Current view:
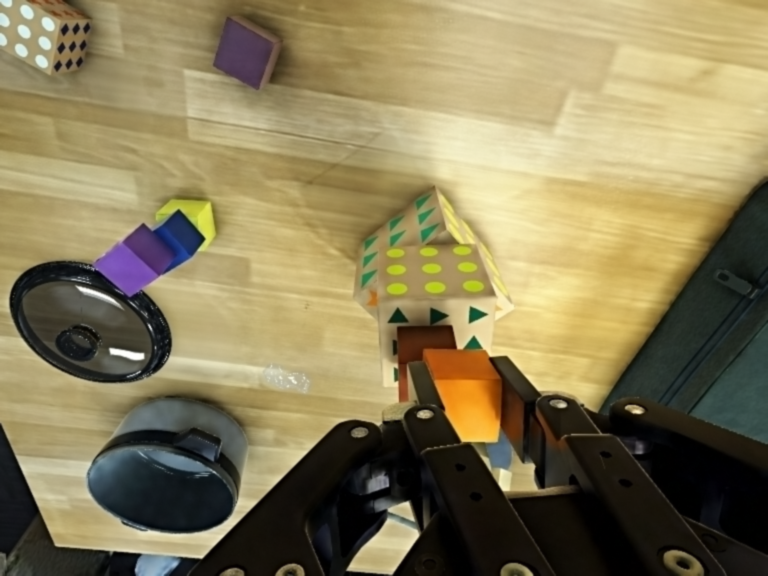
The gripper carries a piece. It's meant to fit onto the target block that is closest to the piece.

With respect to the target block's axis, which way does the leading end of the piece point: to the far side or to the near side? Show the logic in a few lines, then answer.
If it were straight, the piece would be seen about 45° from end-on
It's seen about 30° from end-on
Its tail end leans 45 - 30 = 15° to the near side, so its leading end points to the far side
Final answer: far side
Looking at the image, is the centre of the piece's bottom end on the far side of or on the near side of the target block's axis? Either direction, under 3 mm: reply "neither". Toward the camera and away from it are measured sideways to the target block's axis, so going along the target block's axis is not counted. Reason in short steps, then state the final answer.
Leading end at [451, 377], target block at [428, 384]
Gap along the axis ≈ 4.9 mm
Pushed straight on, it lands at [450, 369]
Its miss has a component of 12.6 px to the near side
Scale that way ≈ 1.74 px/mm
Offset = 12.6 / 1.74 = 7.2 mm
Final answer: near side
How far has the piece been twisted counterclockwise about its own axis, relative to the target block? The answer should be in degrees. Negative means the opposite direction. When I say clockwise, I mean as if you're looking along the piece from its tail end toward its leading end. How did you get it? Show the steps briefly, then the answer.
Across its leading end, its midline runs from [421, 377] to [482, 377]
Matched to the target block, that would run from [420, 379] to [482, 375]
So it's rolled about 5° clockwise
Final answer: -5
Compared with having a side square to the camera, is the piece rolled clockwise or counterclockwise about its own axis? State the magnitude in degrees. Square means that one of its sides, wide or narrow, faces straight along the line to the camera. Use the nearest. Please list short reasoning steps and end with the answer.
Across its leading end, its midline runs from [421, 377] to [482, 377]
Square to the camera, that would run from [423, 389] to [480, 365]
So it's rolled about 26° clockwise
Final answer: clockwise, 26°
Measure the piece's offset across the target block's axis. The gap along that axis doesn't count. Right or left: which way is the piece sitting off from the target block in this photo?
right
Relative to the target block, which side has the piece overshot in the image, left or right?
Right
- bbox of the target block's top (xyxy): [398, 362, 460, 405]
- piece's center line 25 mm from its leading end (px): [466, 411]
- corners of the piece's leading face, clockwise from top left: [423, 348], [485, 349], [479, 405], [418, 404]
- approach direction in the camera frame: [0.00, -0.54, 0.84]
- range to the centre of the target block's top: 19.4 cm
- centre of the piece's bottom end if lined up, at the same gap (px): [429, 393]
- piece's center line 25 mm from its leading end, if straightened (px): [460, 426]
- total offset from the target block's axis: 12.3 mm
